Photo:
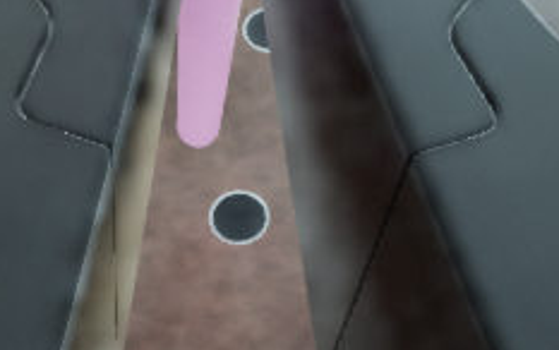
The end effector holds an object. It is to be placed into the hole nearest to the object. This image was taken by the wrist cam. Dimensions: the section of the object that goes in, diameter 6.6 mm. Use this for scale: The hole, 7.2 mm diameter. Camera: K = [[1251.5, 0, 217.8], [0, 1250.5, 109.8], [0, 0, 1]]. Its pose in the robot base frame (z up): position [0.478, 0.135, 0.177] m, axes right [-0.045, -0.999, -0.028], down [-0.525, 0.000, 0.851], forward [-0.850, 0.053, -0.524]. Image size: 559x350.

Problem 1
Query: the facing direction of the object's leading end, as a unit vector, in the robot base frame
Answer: [-0.99, 0.10, -0.03]
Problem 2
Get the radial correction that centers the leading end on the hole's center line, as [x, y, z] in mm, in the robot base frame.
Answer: [0.0, -5.0, 5.8]
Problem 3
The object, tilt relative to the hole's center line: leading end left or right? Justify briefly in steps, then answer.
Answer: Leading end at (197, 130)
20 mm back along its center line: (205, 46)
If it were straight, that would be at (187, 41)
The difference has a component of 17.5 px right
At about 8.81 px/mm, that's 17.5 / 8.81 = 2.0 mm
Its back end leans asin(2.0 / 20) = 6° that way, so its leading end points left
=> left
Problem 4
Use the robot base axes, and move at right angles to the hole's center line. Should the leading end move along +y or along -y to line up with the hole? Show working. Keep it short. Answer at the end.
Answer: Move right ≈ 4.3 mm, along [0.00, -0.99, -0.11]
Move to the far side ≈ -6.3 mm, along [0.00, 0.11, -0.99]
y: 4.3 × -0.99 + -6.3 × 0.11 = -4.9 mm
=> -y
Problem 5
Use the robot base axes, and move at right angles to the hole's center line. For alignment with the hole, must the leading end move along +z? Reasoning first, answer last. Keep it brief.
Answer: Move right ≈ 4.3 mm, along [0.00, -0.99, -0.11]
Move to the far side ≈ -6.3 mm, along [0.00, 0.11, -0.99]
z: 4.3 × -0.11 + -6.3 × -0.99 = 5.8 mm
=> yes
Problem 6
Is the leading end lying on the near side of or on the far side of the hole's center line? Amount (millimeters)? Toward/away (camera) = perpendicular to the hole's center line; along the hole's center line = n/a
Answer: 6.3 mm to the far side
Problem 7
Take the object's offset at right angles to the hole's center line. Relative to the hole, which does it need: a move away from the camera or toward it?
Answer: toward
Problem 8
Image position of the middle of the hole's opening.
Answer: (239, 217)
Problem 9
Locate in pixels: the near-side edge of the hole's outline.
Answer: (241, 241)
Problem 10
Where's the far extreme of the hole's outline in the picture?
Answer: (236, 193)
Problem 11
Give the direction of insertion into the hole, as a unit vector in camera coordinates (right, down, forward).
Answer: [0.04, 0.52, 0.85]
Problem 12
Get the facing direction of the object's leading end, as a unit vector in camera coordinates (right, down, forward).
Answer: [-0.06, 0.49, 0.87]
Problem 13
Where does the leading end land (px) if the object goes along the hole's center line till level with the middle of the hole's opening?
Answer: (203, 179)
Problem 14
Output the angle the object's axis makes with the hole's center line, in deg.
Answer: 6
